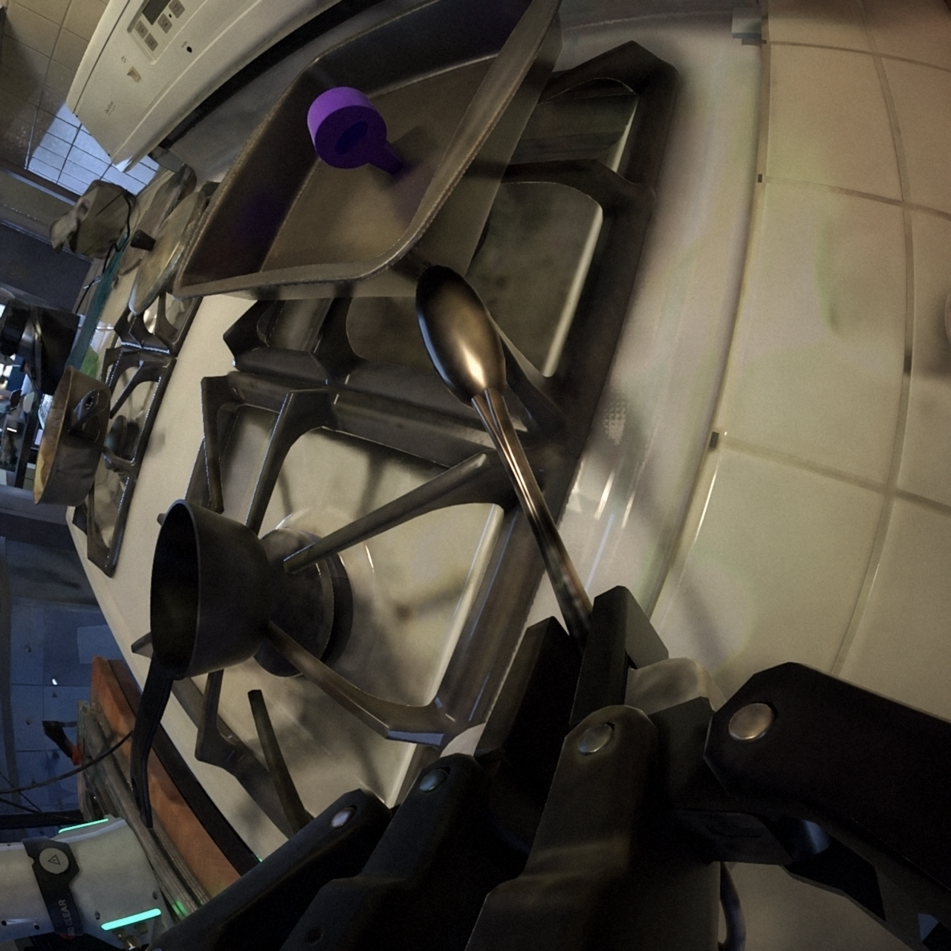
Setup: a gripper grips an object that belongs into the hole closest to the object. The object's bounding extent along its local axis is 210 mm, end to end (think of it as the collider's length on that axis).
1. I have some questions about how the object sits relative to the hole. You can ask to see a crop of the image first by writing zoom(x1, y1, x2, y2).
zoom(170, 40, 700, 570)
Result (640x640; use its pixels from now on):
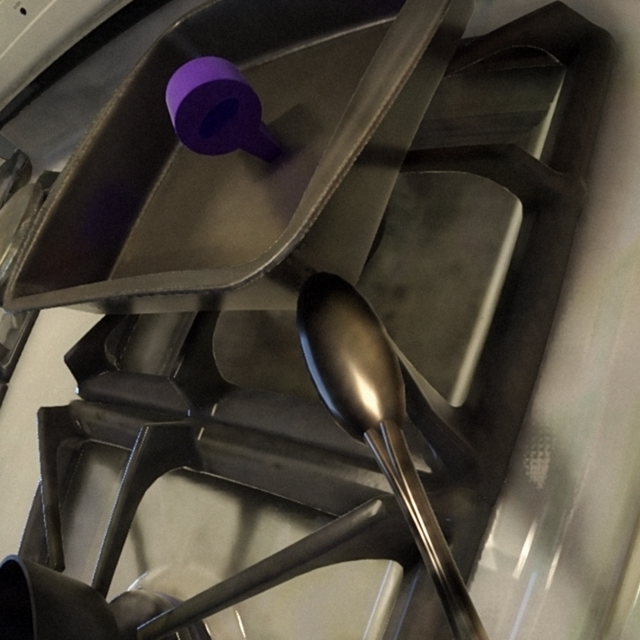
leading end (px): (309, 277)
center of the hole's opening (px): (218, 118)
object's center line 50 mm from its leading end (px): (376, 413)
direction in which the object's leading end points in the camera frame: [-0.35, -0.84, 0.42]
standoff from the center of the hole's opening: 124 mm
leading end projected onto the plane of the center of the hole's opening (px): (225, 115)
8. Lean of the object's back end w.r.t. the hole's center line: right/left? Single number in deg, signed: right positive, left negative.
0
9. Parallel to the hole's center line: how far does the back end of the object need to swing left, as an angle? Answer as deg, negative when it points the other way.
0
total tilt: 0°
